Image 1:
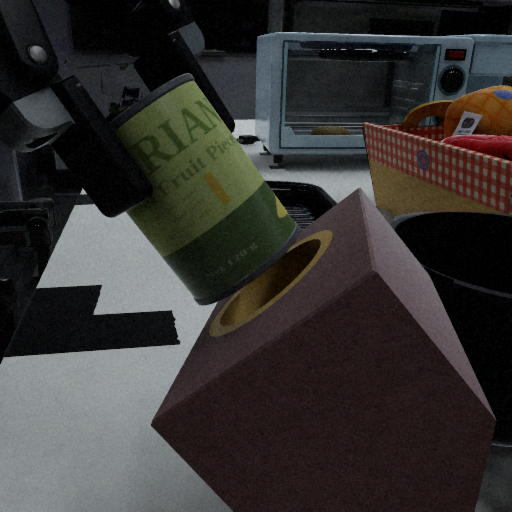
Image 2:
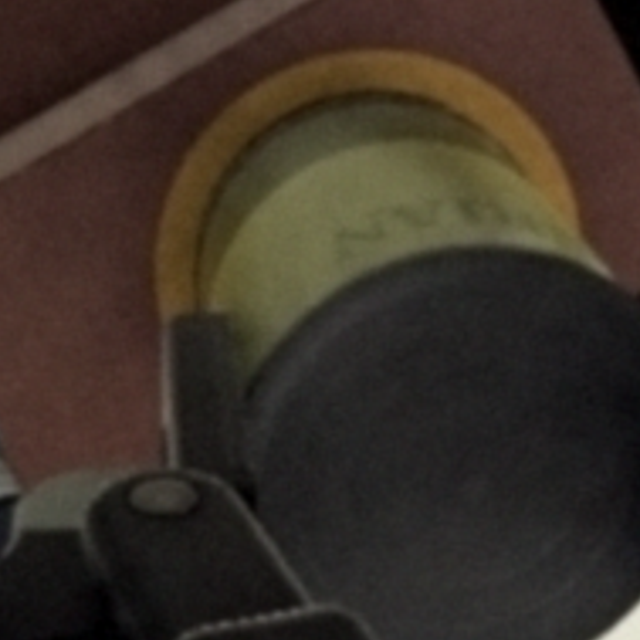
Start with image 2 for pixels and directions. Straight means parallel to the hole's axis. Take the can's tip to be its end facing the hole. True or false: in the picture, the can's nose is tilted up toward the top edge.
True

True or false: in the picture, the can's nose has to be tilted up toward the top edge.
False

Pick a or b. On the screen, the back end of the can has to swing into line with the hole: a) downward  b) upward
b

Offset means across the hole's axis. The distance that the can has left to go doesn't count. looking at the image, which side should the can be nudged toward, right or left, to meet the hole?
right

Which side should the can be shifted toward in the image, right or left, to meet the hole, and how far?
Right, 1 mm

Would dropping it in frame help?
Yes

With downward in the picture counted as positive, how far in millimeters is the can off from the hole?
-1 mm

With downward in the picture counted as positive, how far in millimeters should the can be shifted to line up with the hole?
+1 mm
